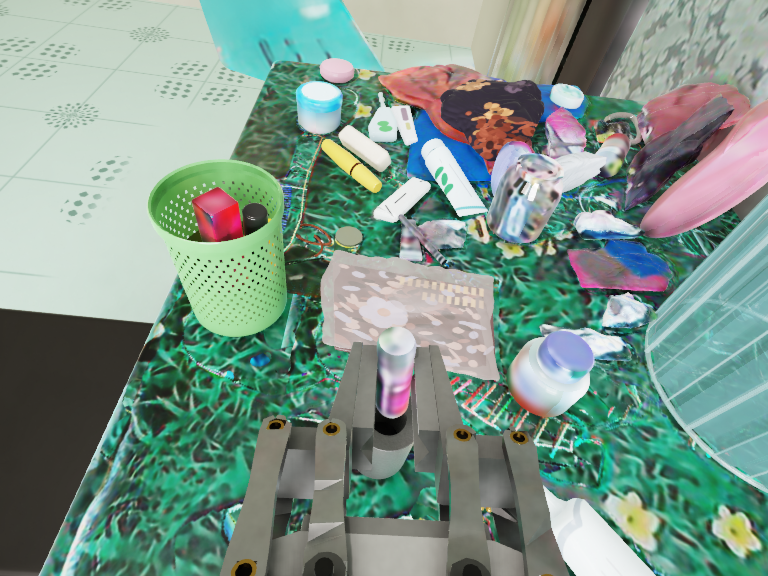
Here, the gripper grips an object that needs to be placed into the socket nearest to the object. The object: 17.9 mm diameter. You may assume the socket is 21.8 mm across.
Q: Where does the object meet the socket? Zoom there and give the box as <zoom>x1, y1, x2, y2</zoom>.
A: <zoom>340, 340, 500, 500</zoom>
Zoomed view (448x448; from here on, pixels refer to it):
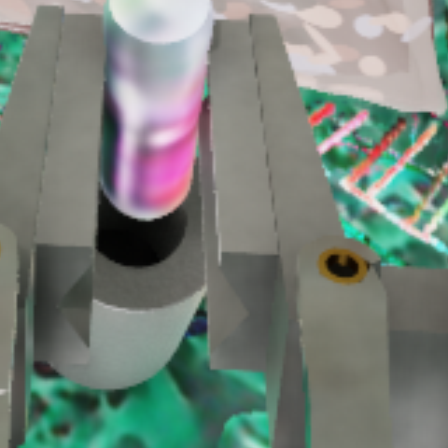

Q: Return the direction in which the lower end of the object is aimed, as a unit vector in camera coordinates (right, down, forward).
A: [-0.03, 0.69, 0.72]

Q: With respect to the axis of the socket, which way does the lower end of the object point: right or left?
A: Right

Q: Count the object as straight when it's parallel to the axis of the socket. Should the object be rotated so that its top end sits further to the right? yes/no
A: yes

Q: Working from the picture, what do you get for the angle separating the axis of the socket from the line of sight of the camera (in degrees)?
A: 23

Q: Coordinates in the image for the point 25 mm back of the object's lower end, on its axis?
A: (150, 114)

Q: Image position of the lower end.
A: (145, 181)

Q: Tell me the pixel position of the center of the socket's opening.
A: (135, 215)

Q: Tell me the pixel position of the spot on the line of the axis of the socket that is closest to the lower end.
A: (146, 179)

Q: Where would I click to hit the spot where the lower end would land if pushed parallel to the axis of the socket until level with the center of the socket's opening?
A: (133, 217)

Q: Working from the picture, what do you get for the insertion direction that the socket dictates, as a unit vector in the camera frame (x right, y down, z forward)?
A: [-0.12, 0.62, 0.77]

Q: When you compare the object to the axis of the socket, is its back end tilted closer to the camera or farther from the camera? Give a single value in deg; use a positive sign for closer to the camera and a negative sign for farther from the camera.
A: -3

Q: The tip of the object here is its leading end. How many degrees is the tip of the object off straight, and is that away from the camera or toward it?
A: 3°, toward the camera

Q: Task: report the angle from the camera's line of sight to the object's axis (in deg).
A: 28
